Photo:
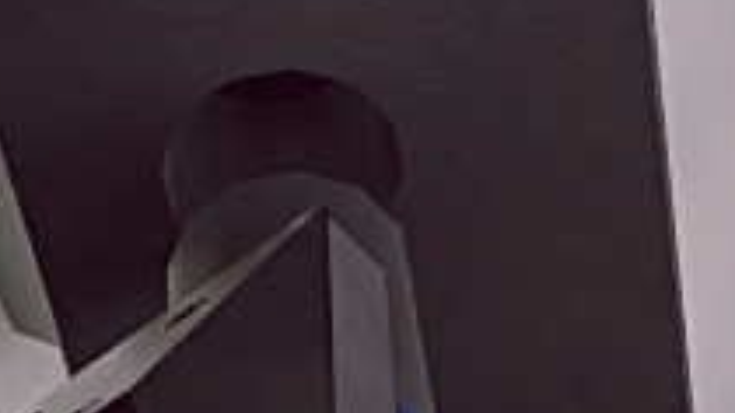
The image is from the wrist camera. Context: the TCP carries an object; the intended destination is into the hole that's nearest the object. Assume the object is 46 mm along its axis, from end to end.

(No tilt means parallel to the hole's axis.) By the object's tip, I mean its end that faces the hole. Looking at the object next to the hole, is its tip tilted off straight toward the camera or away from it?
Its tip is tilted off away from the camera.

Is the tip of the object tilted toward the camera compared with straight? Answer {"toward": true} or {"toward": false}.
{"toward": false}

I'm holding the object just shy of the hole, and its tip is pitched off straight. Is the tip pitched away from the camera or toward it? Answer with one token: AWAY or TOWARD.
AWAY

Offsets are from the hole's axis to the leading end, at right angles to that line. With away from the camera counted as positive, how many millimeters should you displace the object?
-0.9 mm

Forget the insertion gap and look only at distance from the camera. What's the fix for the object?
Move it toward the camera.
